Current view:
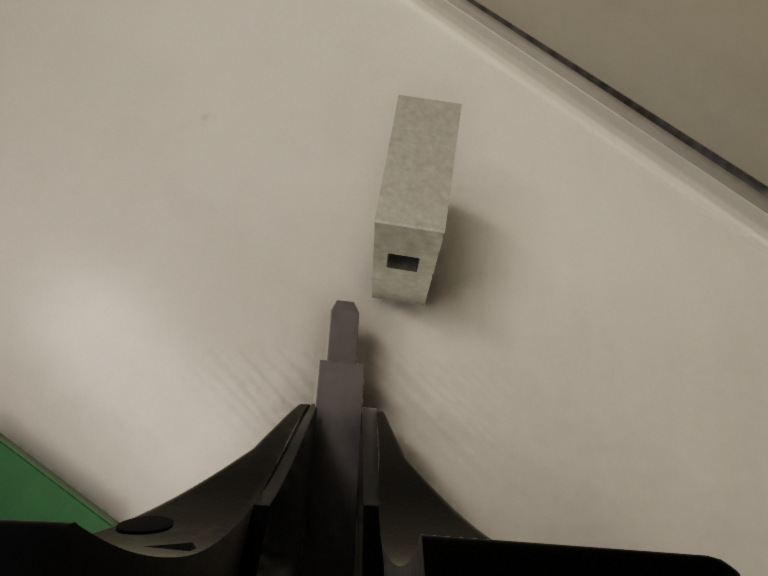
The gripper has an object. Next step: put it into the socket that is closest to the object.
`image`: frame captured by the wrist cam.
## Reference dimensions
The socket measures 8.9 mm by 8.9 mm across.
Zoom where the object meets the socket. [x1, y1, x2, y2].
[230, 210, 430, 410]
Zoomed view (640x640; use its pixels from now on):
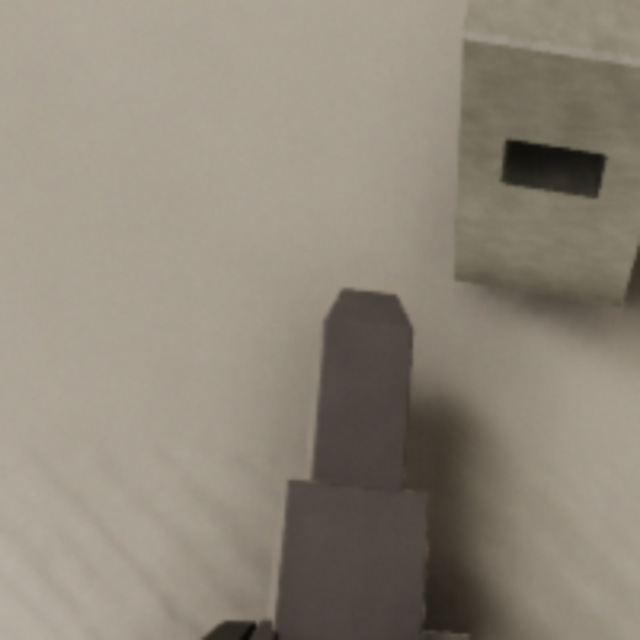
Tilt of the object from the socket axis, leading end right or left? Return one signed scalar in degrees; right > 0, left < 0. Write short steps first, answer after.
Leading end at [366, 301]
20 mm back along its center line: [351, 508]
If it were straight, that would be at [324, 512]
The difference has a component of 26.9 px right
At about 11.55 px/mm, that's 26.9 / 11.55 = 2.3 mm
Its tail end leans asin(2.3 / 20) = 7° that way, so its leading end points left
Final answer: -7
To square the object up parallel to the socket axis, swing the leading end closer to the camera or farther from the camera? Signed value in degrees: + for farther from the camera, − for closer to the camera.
-5
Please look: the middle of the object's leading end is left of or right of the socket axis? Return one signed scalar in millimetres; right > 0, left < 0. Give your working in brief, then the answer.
Leading end at [366, 301], socket at [552, 169]
Gap along the axis ≈ 10.3 mm
Pushed straight in, it lands at [387, 201]
Its miss has a component of 156.6 px left
Scale that way ≈ 11.04 px/mm
Offset = 156.6 / 11.04 = 14.2 mm
Final answer: -14.2
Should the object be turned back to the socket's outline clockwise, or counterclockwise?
counterclockwise
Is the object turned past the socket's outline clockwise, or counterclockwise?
clockwise
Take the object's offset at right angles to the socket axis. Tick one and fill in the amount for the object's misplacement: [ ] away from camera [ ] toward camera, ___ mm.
Away from camera, 13.0 mm
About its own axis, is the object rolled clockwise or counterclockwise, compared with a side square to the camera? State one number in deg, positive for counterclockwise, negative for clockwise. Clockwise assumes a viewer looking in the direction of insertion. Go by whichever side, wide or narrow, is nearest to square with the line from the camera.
-5
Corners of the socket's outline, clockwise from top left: [504, 138], [607, 154], [598, 198], [500, 183]
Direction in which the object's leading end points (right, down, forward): [0.03, -0.88, 0.48]
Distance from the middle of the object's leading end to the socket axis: 19.2 mm
